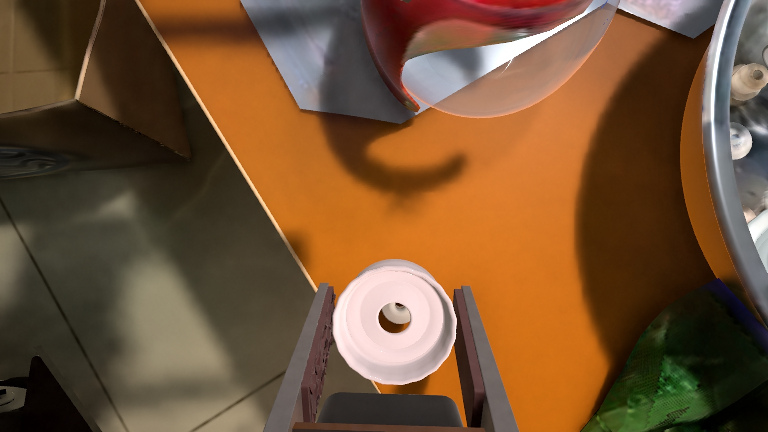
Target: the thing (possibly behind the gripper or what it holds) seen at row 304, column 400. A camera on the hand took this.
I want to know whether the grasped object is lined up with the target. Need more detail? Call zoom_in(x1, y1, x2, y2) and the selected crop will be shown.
zoom_in(290, 240, 460, 410)
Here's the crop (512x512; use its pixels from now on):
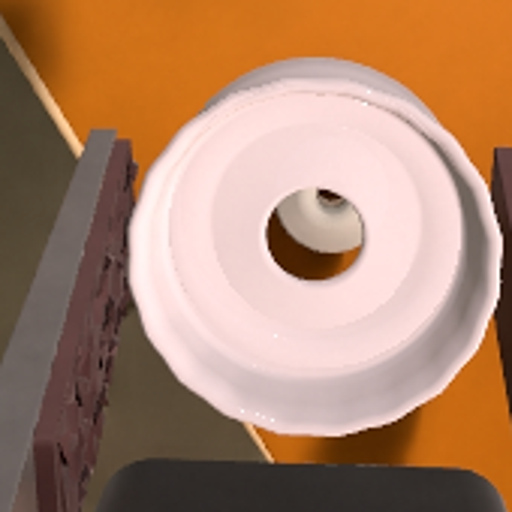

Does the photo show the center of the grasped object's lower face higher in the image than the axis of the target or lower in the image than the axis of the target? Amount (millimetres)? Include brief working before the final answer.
Leading end at (315, 199), target at (331, 193)
Gap along the axis ≈ 5.9 mm
Pushed straight on, it lands at (315, 194)
Its miss has a component of 0.6 px toward the bottom of the picture
Scale that way ≈ 6.91 px/mm
Offset = 0.6 / 6.91 = 0.1 mm
=> 0.1 mm lower

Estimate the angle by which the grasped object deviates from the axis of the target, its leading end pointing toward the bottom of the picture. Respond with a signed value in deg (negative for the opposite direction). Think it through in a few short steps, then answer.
Leading end at (315, 199)
20 mm back along its center line: (313, 252)
If it were straight, that would be at (313, 218)
The difference has a component of 34.8 px toward the bottom of the picture
At about 7.97 px/mm, that's 34.8 / 7.97 = 4.4 mm
Its tail end leans asin(4.4 / 20) = 13° that way, so its leading end points toward the top of the picture
=> -13
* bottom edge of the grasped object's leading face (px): (316, 337)
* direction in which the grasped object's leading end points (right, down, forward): [0.04, -0.14, 0.99]
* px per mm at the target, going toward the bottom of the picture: 6.9
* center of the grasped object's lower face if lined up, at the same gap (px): (331, 198)
